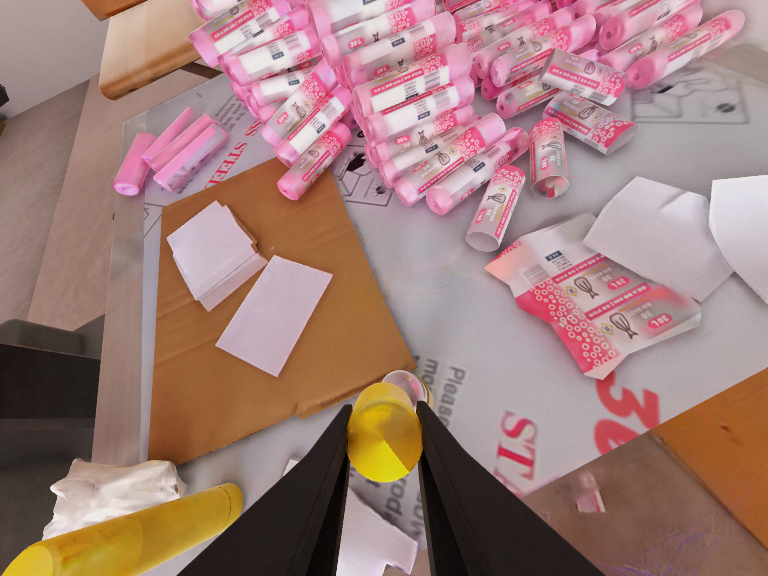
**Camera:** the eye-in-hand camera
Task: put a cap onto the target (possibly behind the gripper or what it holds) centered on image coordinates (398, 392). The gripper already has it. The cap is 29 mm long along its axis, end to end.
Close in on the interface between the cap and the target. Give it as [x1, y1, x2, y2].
[320, 300, 480, 460]
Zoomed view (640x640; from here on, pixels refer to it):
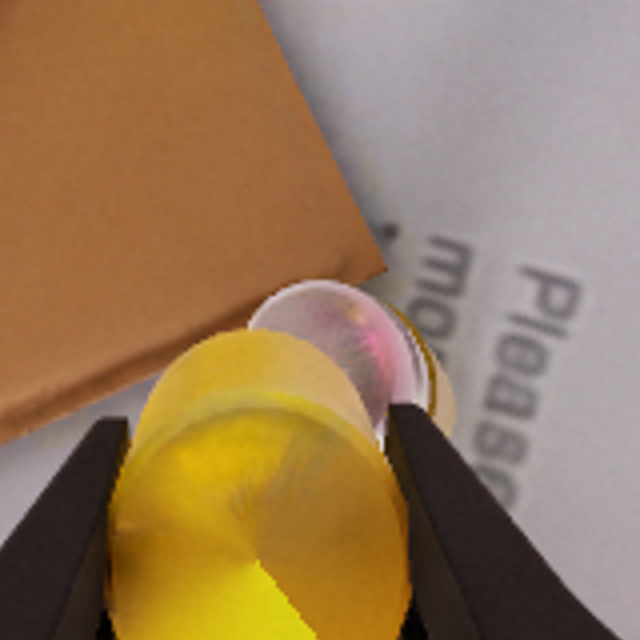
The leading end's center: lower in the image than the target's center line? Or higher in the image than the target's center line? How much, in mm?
Lower, 8.9 mm
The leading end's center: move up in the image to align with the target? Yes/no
Yes
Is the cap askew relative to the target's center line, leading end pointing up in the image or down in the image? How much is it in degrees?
Up, 16°
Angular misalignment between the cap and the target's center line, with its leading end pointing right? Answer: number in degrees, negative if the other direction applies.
-12
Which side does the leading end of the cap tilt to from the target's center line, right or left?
Left
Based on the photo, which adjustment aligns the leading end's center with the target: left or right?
Right
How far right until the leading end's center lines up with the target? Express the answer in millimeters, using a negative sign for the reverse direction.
6.0
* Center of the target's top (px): x=314, y=368
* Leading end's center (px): x=254, y=453
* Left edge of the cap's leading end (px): x=134, y=461
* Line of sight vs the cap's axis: 16°
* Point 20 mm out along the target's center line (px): x=283, y=352
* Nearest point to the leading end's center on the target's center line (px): x=307, y=364
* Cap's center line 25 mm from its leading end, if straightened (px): x=195, y=451
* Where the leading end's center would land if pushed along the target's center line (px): x=263, y=454
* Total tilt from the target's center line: 20°
